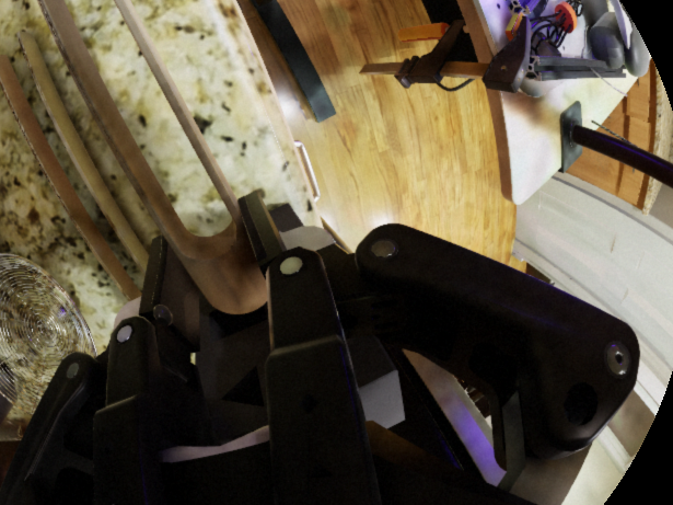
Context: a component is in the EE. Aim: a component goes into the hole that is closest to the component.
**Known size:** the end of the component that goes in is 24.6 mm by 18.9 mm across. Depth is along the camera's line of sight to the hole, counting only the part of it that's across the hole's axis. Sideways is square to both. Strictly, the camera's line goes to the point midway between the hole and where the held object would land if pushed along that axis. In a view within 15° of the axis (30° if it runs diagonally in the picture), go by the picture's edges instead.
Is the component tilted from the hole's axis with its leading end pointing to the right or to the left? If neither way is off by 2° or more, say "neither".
neither
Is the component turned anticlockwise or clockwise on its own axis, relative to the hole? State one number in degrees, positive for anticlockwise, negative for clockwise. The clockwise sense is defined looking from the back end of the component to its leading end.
-0.5
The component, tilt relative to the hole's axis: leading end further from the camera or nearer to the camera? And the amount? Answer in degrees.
1.3° nearer
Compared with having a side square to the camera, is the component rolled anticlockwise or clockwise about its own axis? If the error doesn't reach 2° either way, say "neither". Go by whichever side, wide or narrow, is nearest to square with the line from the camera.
Clockwise
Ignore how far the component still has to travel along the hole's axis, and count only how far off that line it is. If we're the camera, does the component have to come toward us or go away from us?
away from us
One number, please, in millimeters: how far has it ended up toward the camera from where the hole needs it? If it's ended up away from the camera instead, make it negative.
+5 mm
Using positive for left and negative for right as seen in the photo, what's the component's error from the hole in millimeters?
-10 mm
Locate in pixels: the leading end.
(251, 296)
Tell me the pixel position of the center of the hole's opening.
(235, 315)
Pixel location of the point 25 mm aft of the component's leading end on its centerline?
(220, 247)
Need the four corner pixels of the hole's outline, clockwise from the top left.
(209, 312), (259, 289), (267, 319), (210, 343)
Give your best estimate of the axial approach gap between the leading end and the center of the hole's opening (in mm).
8
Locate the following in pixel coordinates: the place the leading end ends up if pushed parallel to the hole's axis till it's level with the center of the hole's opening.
(259, 309)
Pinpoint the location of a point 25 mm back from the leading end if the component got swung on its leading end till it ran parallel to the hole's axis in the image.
(220, 248)
